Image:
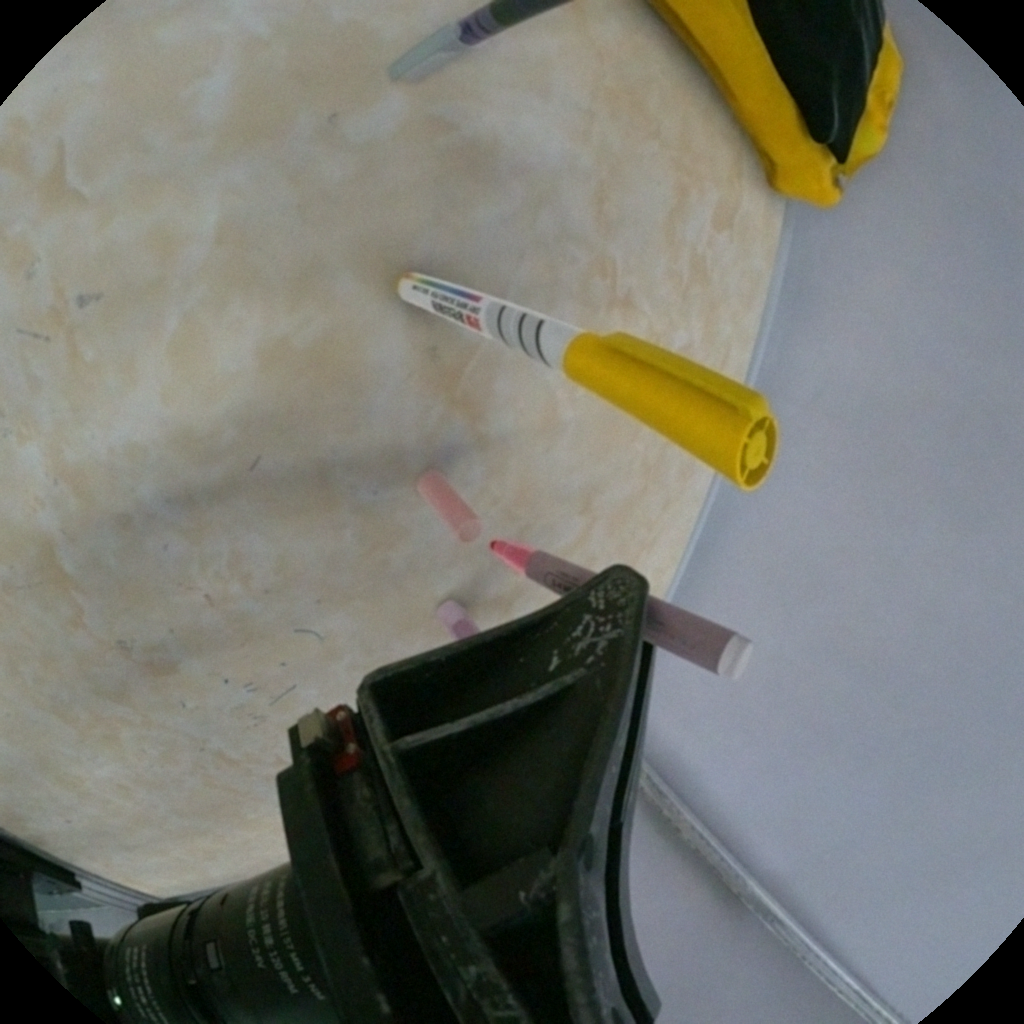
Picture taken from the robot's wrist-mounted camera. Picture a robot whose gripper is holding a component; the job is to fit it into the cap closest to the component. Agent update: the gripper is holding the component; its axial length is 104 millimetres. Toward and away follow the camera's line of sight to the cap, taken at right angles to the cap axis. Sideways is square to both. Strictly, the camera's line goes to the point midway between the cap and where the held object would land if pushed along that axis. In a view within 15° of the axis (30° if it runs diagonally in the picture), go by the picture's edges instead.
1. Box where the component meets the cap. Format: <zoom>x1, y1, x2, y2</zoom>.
<zoom>430, 460, 570, 600</zoom>
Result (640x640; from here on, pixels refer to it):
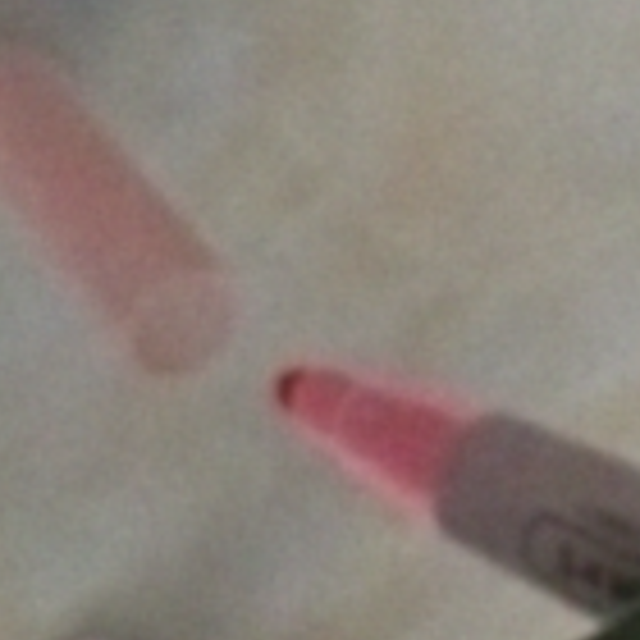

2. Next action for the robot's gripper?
Tilt the component's tail end 15 degrees to the left and 11 degrees further from the camera, pivoting on its leading end. Move the component 3 mm to the left. Then slide it straight in.
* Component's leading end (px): (277, 379)
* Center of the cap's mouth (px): (186, 326)
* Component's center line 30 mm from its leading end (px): (518, 496)
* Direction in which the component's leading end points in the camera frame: [-0.63, -0.24, 0.74]
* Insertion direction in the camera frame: [-0.53, -0.54, 0.65]
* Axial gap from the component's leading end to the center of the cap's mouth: 11 mm
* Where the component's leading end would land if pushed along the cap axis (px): (212, 304)
